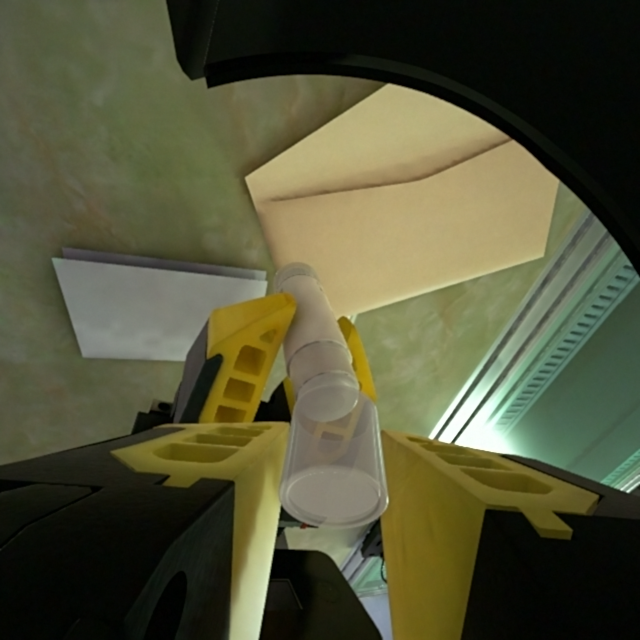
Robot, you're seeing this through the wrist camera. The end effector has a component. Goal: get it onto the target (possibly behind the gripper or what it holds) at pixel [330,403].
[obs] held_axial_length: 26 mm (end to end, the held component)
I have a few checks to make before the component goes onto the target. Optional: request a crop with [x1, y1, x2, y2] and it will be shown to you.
[180, 300, 430, 550]
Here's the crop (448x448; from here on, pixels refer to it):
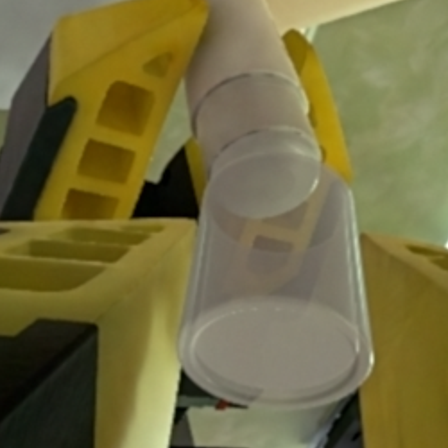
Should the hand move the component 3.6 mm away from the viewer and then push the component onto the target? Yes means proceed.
No. Swing the component's back end 15° to the right and 6° away from the viewer, pivoting on its leading end. Then make that move, and push it straight on.
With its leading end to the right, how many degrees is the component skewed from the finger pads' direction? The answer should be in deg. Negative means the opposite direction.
0
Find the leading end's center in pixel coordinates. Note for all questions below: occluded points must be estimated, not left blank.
[278, 206]
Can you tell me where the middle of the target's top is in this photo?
[269, 185]
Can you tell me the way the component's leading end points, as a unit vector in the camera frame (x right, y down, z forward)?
[0.06, -0.52, 0.85]
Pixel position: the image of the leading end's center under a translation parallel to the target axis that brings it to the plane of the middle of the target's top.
[267, 172]
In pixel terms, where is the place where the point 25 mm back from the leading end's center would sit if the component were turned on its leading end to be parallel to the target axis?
[323, 351]
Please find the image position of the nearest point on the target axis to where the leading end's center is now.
[280, 219]
